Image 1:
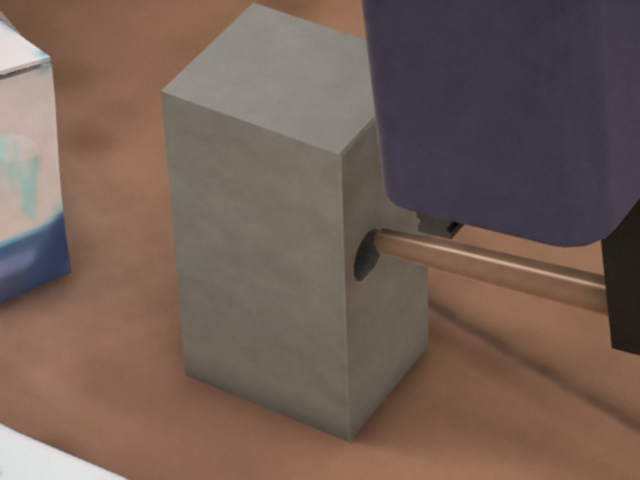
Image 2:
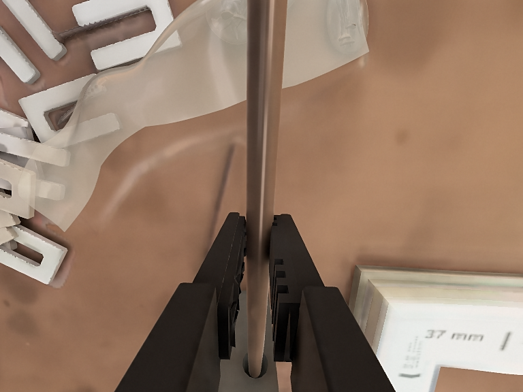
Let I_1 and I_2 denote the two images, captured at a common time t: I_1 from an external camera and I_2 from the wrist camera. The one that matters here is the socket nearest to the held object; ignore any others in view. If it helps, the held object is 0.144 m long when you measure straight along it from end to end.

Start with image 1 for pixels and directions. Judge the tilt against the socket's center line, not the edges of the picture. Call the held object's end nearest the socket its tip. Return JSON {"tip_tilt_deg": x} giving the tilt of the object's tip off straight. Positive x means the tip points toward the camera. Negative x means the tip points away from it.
{"tip_tilt_deg": -4}

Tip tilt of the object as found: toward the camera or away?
As found, the tip is tilted 4° away from the camera.

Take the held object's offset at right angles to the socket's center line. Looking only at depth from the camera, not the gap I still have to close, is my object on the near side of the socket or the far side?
It's on the near side.

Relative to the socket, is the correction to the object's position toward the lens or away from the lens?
Away from the lens

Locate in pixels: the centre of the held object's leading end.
(376, 239)

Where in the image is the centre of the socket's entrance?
(368, 254)

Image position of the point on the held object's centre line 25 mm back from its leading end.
(472, 262)

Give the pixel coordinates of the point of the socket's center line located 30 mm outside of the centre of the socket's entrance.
(482, 297)

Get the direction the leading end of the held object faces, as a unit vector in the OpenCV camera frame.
[-0.86, -0.21, 0.47]

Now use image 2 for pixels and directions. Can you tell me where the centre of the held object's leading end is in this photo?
(254, 372)

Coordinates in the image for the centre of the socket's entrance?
(255, 363)

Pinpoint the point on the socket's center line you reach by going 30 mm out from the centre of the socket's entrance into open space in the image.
(257, 313)

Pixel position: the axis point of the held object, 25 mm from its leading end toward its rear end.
(255, 335)

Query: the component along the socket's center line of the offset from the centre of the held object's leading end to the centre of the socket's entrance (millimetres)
2.2 mm

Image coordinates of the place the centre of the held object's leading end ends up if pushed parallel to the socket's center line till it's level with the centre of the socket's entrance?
(254, 375)

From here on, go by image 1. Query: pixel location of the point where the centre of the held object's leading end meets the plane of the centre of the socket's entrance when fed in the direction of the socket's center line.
(368, 236)

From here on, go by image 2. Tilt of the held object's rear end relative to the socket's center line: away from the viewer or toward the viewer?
toward

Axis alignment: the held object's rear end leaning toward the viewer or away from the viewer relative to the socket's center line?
toward
